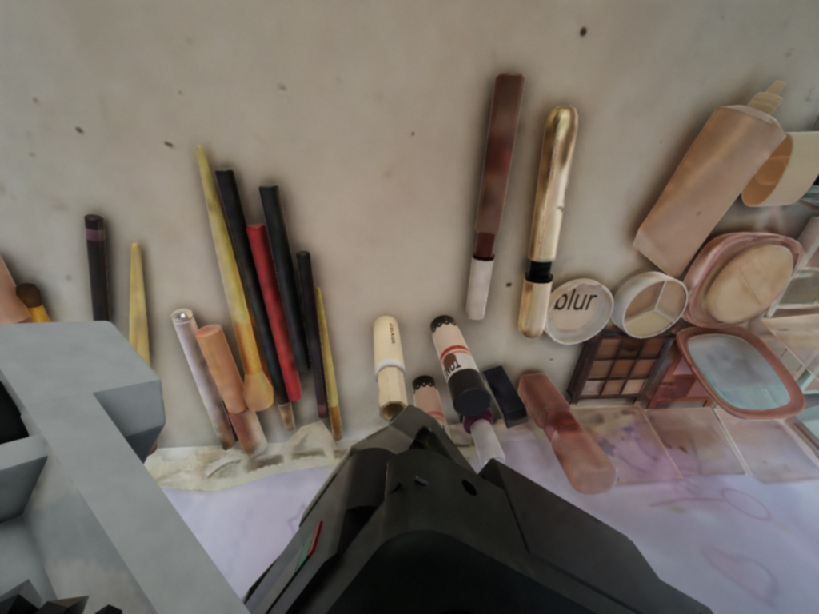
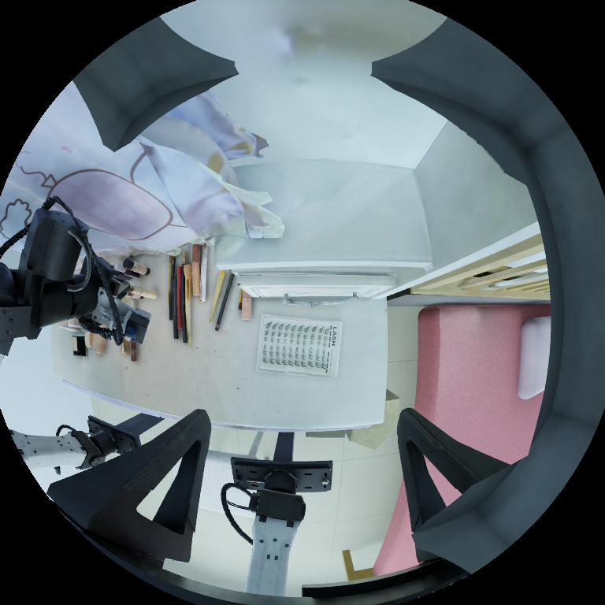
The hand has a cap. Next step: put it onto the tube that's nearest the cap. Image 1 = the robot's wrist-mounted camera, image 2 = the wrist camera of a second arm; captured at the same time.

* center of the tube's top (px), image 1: [393, 411]
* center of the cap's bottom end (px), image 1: [406, 421]
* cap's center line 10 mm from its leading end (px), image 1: [413, 437]
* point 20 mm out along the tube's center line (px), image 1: [397, 446]
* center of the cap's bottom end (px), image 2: [128, 287]
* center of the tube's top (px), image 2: [131, 289]
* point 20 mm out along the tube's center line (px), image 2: [124, 287]
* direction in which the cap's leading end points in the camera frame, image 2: [0.19, 0.07, 0.98]
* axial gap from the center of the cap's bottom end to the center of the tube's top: 0.46 cm
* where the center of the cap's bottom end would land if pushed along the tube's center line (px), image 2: [129, 288]
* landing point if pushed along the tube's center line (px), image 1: [405, 414]
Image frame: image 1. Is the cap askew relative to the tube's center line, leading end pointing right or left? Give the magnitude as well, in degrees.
12° left
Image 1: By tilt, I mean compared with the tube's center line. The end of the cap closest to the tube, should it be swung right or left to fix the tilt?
It should be swung right.
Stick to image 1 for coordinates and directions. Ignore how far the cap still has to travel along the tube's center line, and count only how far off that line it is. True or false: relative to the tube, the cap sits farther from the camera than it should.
True
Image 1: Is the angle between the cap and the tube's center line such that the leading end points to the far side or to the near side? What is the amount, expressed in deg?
1° to the far side
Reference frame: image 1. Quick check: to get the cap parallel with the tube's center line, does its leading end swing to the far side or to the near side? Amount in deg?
1° to the near side
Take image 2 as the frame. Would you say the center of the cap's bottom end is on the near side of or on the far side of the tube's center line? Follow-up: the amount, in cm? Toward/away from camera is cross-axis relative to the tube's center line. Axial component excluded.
0.62 cm to the far side
